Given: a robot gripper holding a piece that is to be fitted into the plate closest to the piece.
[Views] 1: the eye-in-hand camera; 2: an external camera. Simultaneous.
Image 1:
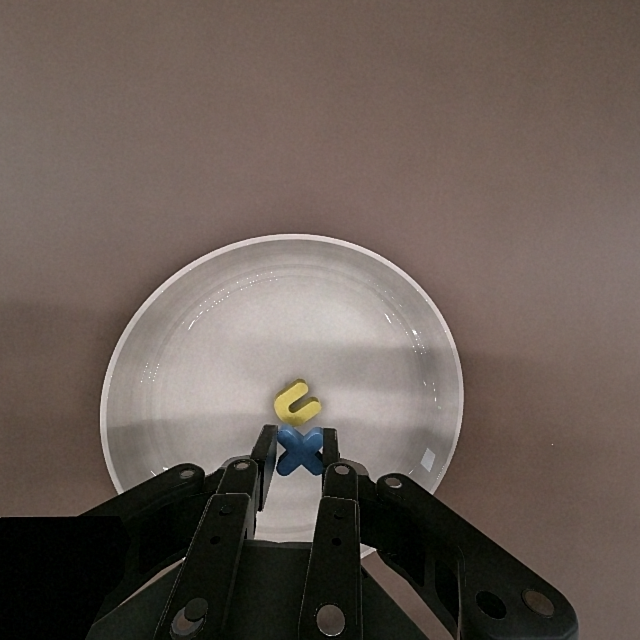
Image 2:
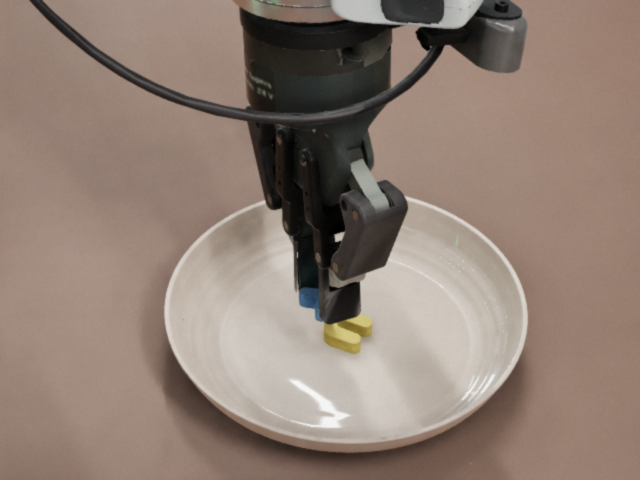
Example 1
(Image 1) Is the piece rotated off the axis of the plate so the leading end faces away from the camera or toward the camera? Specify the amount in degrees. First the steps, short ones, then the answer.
Leading end at [302, 446]
10 mm back along its center line: [300, 456]
If it were straight, that would be at [303, 456]
The difference has a component of 1.1 px toward the camera
At about 1.86 px/mm, that's 1.1 / 1.86 = 0.6 mm
Its rear end leans asin(0.6 / 10) = 3° that way, so its leading end points away from the camera
Answer: Away, 3°
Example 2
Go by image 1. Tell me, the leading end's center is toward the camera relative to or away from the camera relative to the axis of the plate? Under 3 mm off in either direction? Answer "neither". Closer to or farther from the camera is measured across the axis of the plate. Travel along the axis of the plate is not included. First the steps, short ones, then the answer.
Image 1: leading end at [302, 446], plate at [300, 417]
Image 2: leading end at [327, 306], plate at [346, 308]
Let g be the gap along the axis, d the offset away from image 1's camera, and s the offset to the right in image 1
s ≈ -2.0 mm
In image 1 it looks 14.1 mm out along the axis: 0.43 g + 0.9 d + 0.01 s = 14.1
In image 2 it looks 0.8 mm out along the axis: 0.72 g - 0.46 d - 0.52 s = 0.8
Solving: g = 7.4 mm, d = 12.1 mm
Answer: Away
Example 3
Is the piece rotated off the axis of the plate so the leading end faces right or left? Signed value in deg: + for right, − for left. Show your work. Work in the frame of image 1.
Leading end at [302, 446]
10 mm back along its center line: [300, 456]
If it were straight, that would be at [303, 456]
The difference has a component of 3.4 px left
At about 2.03 px/mm, that's 3.4 / 2.03 = 1.7 mm
Its rear end leans asin(1.7 / 10) = 10° that way, so its leading end points right
Answer: +10
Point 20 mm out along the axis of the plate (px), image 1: [304, 435]
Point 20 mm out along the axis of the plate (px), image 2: [346, 281]
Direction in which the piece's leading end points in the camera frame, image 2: [0.05, 0.84, 0.54]
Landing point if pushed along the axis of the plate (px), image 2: [326, 316]
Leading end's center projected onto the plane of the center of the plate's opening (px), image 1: [300, 438]
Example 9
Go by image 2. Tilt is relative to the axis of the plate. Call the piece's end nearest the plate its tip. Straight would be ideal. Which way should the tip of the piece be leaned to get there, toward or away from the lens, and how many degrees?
Away from the lens, 10°
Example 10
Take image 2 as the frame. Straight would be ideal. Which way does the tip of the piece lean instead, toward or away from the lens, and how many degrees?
Toward the lens, 10°
